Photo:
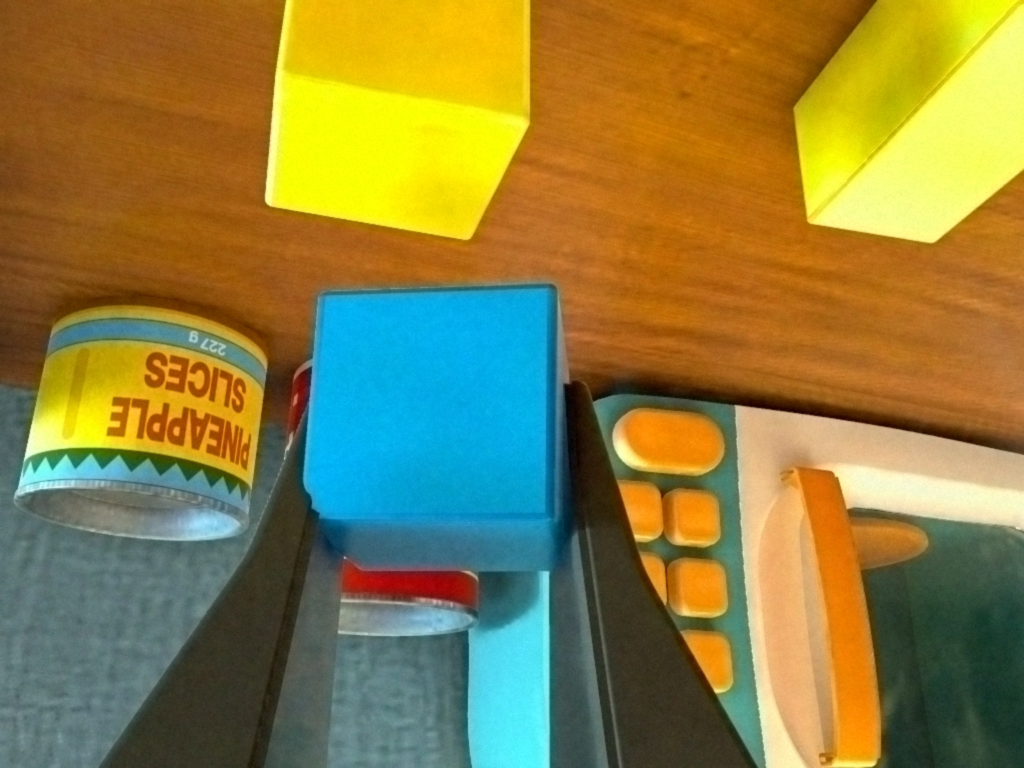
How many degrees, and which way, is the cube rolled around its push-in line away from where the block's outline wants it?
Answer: 21.9° counterclockwise.

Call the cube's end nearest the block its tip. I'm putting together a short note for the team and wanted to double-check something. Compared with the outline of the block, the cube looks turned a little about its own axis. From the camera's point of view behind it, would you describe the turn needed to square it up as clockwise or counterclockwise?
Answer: Clockwise

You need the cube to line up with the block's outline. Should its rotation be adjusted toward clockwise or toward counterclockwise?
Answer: It should be adjusted toward clockwise.

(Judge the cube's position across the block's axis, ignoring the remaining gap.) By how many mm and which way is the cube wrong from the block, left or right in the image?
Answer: 10.1 mm right

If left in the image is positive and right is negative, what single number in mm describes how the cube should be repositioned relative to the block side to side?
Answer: +10.1 mm

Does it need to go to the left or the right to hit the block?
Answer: left

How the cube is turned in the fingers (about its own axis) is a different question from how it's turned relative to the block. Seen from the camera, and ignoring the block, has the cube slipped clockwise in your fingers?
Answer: No

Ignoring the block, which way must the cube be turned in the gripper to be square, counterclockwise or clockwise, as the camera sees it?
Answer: It must be turned clockwise in the gripper.

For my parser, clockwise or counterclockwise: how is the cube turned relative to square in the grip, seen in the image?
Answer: counterclockwise

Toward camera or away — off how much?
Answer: 9.8 mm away from the camera.

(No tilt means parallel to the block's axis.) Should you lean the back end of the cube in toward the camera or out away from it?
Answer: toward

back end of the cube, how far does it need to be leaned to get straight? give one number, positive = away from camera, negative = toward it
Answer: -1.8°

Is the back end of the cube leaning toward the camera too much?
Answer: No
